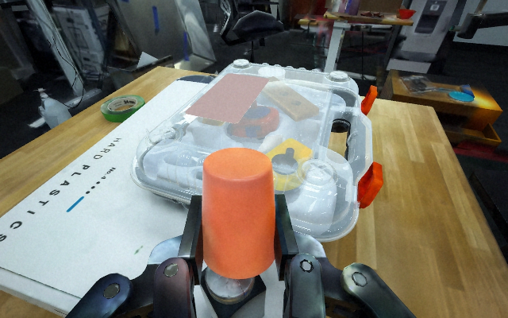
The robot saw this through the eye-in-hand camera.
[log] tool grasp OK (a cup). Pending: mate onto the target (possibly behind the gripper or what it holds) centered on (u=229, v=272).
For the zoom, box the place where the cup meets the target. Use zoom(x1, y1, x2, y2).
zoom(160, 108, 370, 318)
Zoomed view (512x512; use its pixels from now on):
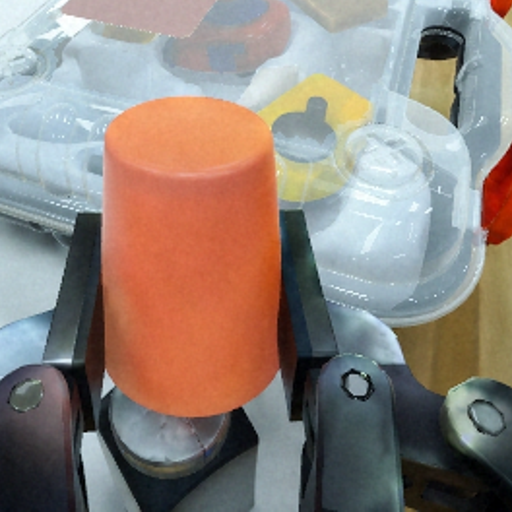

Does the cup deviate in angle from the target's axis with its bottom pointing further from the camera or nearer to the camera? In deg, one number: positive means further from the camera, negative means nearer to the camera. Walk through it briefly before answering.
If it were straight, the cup would be seen about 28° from end-on
It's seen about 42° from end-on
Its top leans 42 - 28 = 14° further from the camera, so its bottom points nearer to the camera
So: -14

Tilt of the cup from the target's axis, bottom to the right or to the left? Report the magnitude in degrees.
Left, 3 degrees

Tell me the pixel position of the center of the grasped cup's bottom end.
[193, 335]

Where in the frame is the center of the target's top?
[169, 400]

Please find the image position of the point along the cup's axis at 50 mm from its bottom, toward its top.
[189, 138]

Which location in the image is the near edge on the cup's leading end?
[206, 419]

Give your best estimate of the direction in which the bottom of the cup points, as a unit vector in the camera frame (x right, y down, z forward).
[-0.01, 0.88, 0.47]

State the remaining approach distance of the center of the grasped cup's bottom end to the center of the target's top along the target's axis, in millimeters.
28.6 mm

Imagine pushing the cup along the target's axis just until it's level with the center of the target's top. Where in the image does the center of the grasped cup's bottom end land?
[197, 391]
